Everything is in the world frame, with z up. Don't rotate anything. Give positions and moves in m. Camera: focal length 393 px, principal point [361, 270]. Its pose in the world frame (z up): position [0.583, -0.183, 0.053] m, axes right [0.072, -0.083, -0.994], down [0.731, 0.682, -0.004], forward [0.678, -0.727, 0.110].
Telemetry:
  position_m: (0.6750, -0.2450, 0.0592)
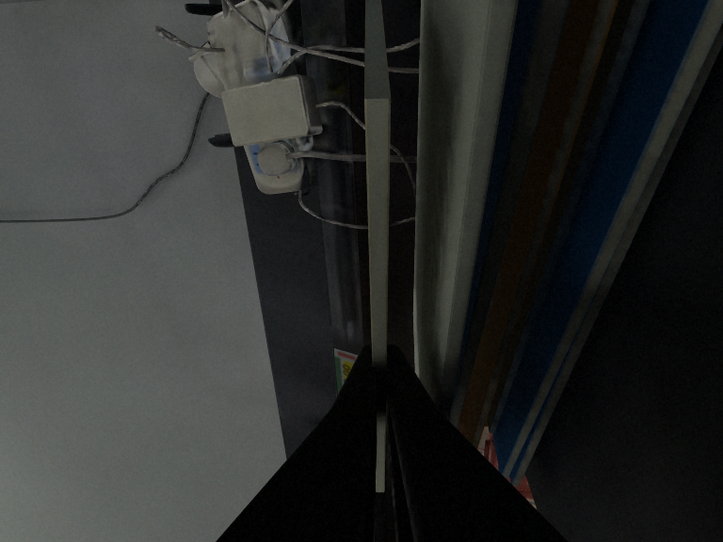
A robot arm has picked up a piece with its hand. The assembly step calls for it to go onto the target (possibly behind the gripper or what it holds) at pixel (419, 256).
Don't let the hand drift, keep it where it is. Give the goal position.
(0.6750, -0.2450, 0.0592)
